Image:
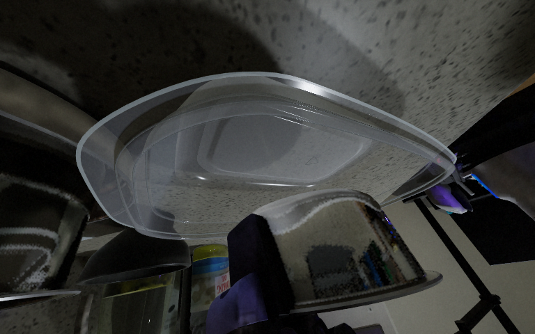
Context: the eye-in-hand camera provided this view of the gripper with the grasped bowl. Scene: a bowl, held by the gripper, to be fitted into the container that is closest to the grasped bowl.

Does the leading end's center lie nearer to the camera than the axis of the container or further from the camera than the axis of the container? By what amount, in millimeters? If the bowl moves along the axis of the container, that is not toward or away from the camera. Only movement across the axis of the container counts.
Can't tell exactly from this view: somewhere between 17.0 mm nearer and 4.0 mm nearer. A closer look or another angle would help.
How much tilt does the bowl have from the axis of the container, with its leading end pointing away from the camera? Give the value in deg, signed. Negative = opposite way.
2
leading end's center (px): (300, 217)
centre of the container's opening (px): (310, 208)
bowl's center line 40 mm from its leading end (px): (319, 284)
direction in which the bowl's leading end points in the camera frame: [-0.17, -0.81, 0.56]
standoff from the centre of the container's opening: 6.4 mm
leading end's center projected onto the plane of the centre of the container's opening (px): (297, 208)
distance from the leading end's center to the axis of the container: 12.4 mm
